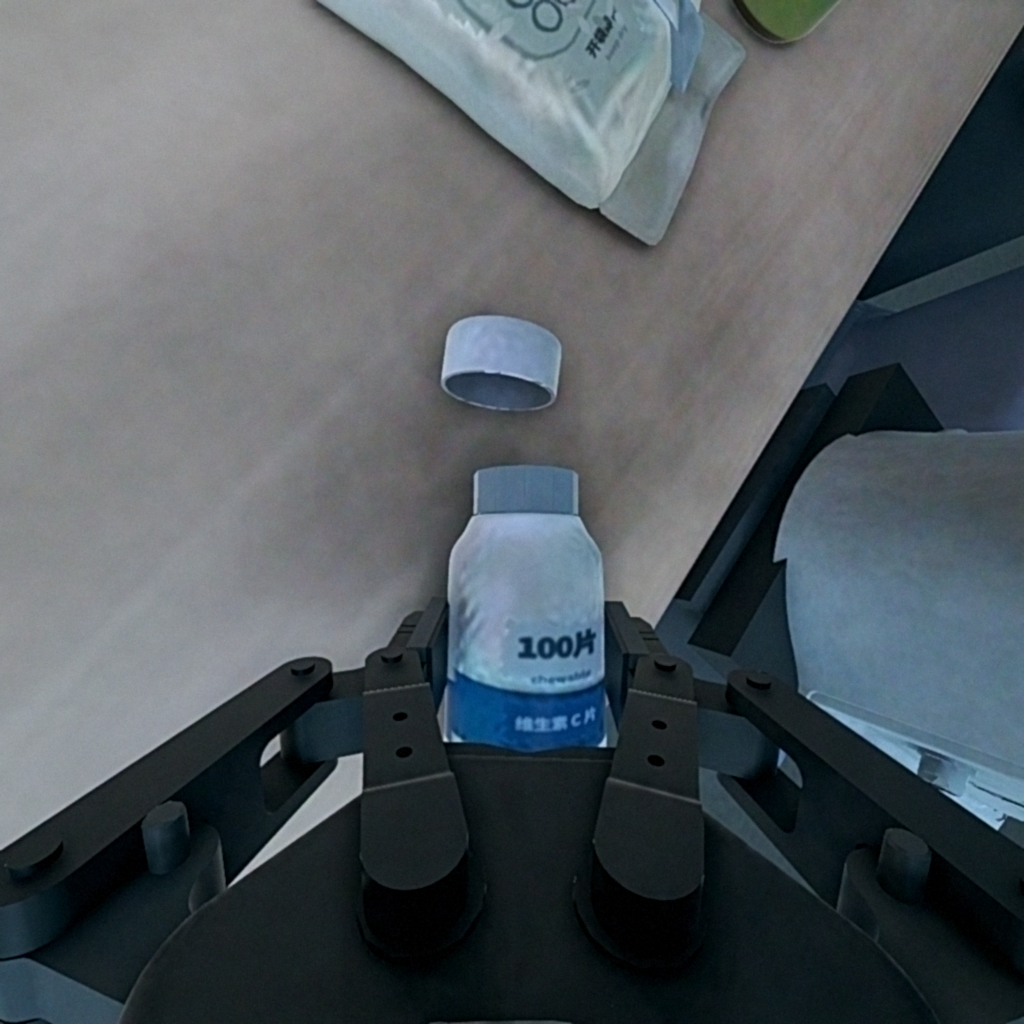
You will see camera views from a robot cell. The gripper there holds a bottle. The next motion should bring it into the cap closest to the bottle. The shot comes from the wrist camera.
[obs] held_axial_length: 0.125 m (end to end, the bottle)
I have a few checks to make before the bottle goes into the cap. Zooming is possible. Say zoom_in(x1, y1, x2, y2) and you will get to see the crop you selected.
zoom_in(260, 270, 770, 780)
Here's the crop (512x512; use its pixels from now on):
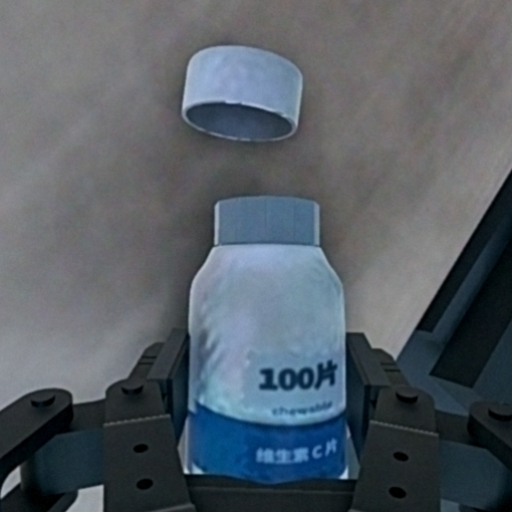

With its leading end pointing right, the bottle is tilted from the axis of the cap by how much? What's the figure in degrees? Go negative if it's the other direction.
-7

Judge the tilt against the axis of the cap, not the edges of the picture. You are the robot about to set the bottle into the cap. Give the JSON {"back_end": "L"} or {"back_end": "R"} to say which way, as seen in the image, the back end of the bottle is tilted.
{"back_end": "R"}

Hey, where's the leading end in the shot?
(266, 205)

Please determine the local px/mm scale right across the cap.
3.1

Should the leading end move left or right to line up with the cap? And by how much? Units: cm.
left, 1.22 cm

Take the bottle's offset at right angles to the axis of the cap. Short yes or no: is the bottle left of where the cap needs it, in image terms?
No

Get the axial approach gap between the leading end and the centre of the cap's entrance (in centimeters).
2.53 cm

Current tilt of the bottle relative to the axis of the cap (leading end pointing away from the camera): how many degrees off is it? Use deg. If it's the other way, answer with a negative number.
1

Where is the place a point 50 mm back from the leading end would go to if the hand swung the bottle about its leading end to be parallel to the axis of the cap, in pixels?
(247, 361)

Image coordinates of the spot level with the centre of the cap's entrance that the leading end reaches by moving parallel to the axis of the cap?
(276, 129)

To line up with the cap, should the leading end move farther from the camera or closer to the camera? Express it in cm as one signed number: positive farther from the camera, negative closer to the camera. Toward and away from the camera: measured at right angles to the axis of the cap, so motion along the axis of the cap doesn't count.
-0.12

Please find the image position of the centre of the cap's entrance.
(239, 123)

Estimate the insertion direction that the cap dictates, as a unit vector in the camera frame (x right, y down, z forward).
[0.12, -0.99, 0.07]
